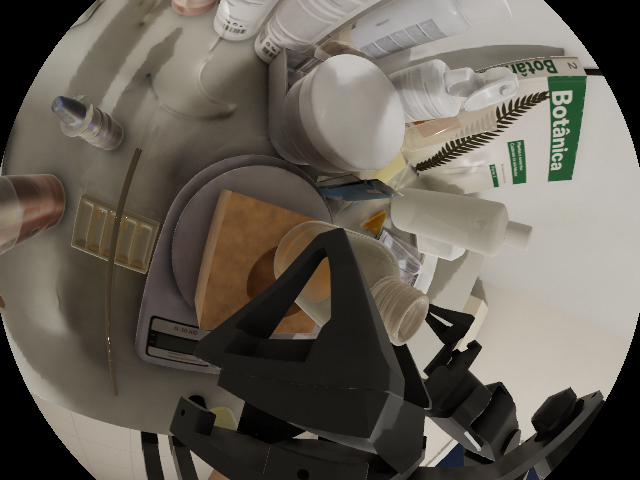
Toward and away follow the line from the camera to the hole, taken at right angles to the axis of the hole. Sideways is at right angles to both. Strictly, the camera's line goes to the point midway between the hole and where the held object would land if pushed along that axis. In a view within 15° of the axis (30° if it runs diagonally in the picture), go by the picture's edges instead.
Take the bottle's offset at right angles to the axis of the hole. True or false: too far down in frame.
False
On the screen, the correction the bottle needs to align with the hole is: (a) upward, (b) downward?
(b) downward
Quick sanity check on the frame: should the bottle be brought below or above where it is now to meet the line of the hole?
Below
